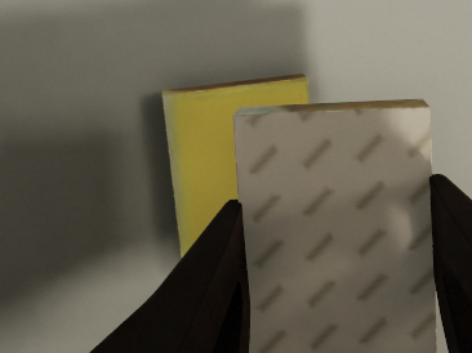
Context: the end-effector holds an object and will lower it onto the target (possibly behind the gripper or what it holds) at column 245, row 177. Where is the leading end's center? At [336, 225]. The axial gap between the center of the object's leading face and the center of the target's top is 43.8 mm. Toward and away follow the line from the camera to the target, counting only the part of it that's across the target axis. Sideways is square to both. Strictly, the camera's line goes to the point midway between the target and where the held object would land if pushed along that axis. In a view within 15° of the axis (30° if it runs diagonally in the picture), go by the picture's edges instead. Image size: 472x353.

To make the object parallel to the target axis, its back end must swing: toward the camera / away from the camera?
away
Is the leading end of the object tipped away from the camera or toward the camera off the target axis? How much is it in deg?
8 deg away
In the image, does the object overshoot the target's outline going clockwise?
Yes.
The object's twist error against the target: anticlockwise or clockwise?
The twist error is clockwise.
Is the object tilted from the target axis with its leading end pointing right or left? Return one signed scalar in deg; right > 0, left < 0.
12
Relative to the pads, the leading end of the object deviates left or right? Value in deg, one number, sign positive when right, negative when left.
0
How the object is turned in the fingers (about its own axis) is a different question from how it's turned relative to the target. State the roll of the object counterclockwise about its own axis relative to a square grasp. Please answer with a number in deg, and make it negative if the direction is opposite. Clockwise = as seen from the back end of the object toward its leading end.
-1
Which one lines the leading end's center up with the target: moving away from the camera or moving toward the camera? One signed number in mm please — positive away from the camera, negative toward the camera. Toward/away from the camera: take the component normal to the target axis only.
0.2
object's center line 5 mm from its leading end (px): [337, 236]
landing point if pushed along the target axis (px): [293, 153]
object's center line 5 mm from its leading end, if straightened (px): [343, 237]
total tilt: 14 deg
